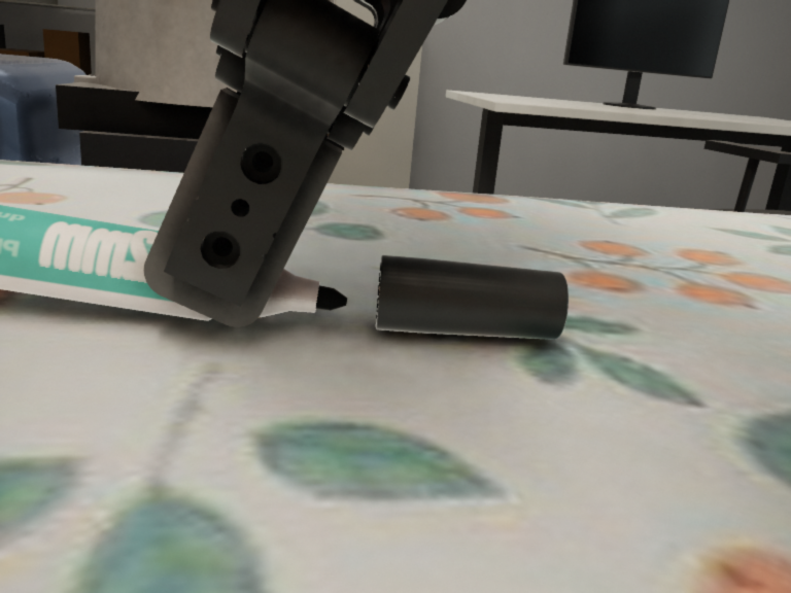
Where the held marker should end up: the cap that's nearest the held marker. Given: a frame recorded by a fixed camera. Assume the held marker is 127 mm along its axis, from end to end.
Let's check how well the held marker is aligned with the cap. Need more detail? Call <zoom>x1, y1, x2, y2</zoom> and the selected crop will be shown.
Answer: <zoom>280, 220, 420, 360</zoom>
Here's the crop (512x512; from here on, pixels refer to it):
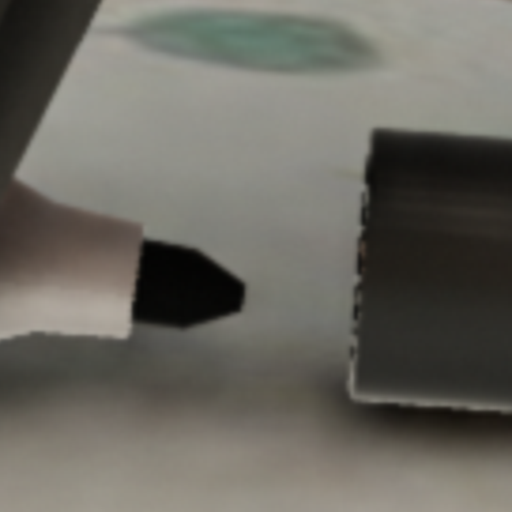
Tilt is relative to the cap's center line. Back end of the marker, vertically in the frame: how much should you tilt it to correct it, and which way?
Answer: 5°, down
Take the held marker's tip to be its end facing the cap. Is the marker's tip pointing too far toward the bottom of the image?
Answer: Yes
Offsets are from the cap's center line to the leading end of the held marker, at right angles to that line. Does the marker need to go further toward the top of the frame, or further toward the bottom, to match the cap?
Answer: Further toward the top
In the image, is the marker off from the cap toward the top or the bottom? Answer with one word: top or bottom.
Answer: bottom
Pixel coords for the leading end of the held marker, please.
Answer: (243, 297)
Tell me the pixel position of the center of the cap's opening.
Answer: (359, 263)
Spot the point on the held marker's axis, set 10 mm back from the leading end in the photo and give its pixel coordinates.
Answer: (64, 269)
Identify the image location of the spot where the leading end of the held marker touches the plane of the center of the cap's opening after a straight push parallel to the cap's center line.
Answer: (356, 306)
